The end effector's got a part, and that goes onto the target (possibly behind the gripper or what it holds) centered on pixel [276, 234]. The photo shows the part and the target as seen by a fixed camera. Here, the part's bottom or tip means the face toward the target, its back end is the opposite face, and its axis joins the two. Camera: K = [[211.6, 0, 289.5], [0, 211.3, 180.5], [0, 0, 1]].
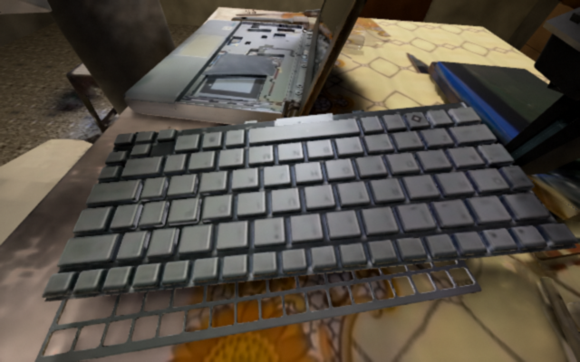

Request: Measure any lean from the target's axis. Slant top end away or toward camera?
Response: away
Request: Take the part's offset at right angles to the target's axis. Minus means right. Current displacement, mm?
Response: -12.4 mm
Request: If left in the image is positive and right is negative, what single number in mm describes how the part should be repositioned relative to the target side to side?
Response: +12.4 mm
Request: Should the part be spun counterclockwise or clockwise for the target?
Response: Counterclockwise
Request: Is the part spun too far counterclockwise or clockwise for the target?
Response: Clockwise
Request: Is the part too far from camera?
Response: Yes
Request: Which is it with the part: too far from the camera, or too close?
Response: Too far from the camera, 17.4 mm.
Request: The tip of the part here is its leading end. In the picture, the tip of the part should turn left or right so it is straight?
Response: left
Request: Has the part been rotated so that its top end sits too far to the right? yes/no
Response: no
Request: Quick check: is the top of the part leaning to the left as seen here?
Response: Yes.
